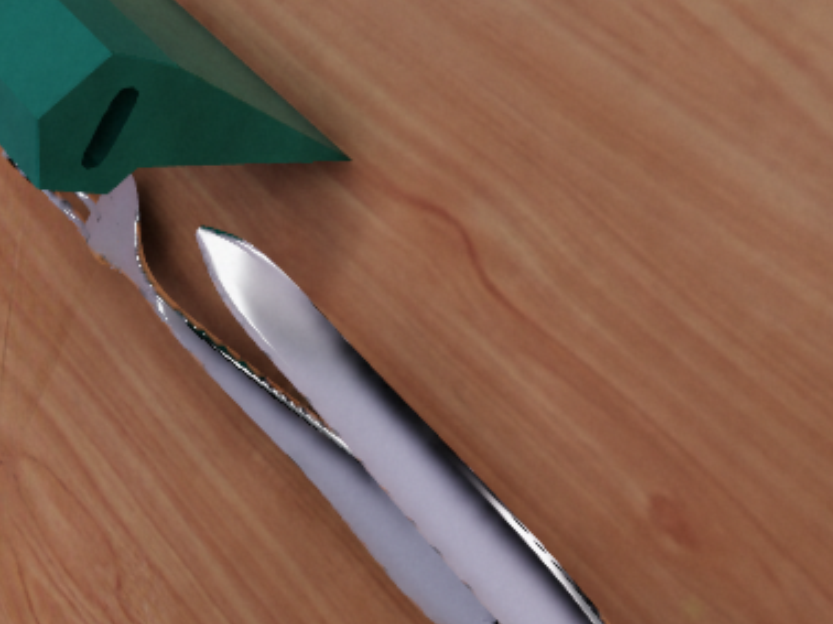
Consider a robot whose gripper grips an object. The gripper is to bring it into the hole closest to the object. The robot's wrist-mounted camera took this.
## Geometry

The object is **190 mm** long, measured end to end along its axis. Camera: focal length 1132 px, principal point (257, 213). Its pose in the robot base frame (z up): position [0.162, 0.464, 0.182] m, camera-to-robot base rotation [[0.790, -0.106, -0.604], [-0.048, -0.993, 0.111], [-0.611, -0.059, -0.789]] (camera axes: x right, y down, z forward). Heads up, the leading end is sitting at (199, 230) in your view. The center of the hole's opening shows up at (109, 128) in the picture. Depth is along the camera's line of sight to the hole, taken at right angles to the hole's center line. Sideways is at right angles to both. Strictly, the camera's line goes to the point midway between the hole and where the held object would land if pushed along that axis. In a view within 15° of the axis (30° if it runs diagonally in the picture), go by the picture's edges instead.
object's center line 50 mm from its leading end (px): (417, 473)
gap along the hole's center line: 14 mm
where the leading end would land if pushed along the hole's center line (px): (147, 175)
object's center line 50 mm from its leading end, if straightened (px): (422, 467)
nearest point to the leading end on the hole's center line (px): (163, 186)
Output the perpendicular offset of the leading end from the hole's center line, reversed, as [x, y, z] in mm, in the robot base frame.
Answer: [4.9, 5.2, 13.2]
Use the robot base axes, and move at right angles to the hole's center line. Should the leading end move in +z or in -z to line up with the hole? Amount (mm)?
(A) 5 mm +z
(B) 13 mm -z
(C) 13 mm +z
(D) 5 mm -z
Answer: C
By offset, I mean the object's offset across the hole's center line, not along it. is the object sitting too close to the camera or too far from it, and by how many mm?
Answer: too far from the camera, 15 mm
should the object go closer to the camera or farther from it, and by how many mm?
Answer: closer to the camera, 15 mm
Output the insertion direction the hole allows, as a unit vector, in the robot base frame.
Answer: [-0.72, 0.69, 0.00]
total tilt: 1.1 degrees
